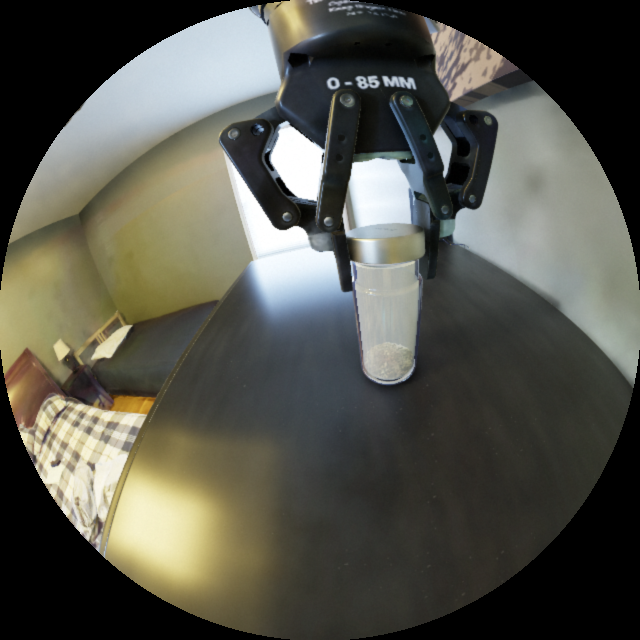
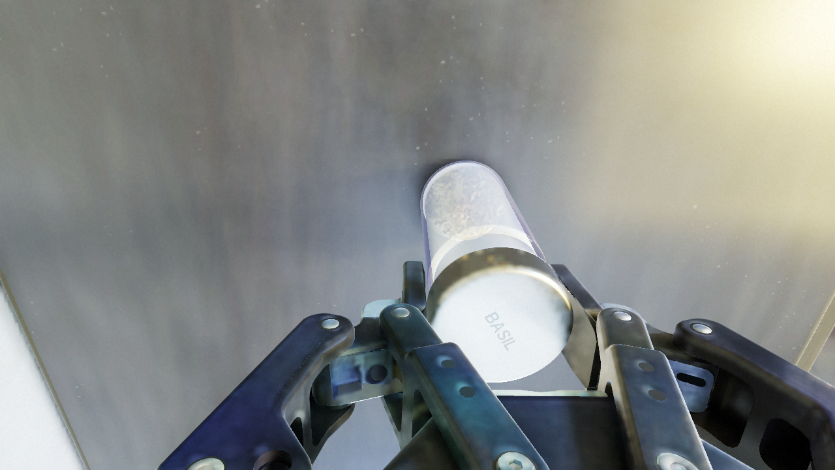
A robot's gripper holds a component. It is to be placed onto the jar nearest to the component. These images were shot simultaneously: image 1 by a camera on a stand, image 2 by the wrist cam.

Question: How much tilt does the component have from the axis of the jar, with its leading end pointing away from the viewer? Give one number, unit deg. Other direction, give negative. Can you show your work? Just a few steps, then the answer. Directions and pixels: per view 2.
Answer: If it were straight, the component would be seen about 37° from end-on
It's seen about 38° from end-on
Its back end leans 38 - 37 = 1° away from the viewer, so its leading end points toward the viewer
Answer: -1
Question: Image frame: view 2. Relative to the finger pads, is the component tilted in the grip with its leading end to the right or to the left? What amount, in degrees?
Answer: 0 deg
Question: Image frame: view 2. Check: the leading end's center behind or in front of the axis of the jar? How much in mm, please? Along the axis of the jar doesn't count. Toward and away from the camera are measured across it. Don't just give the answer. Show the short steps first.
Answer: View 2: leading end at (493, 304), jar at (488, 282)
View 1: leading end at (386, 252), jar at (386, 275)
Let g be the gap along the axis, d the offset away from view 2's camera, and s the offset to the right in view 2
s ≈ -0.5 mm
In view 2 it looks 7.4 mm out along the axis: 0.57 g + 0.82 d = 7.4
In view 1 it looks 13.2 mm out along the axis: 0.92 g + 0.32 d - 0.23 s = 13.2
Solving: g = 14.6 mm, d = -1.1 mm
Answer: 1.1 mm in front
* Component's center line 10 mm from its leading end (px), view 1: (384, 235)
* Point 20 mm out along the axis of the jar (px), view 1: (383, 243)
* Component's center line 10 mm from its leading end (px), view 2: (499, 323)
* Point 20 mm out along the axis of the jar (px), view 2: (498, 316)
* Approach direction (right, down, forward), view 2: [-0.03, -0.46, 0.89]
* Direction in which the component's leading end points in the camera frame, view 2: [-0.04, -0.47, 0.88]
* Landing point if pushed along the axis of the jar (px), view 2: (486, 279)
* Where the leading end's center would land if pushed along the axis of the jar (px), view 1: (388, 276)
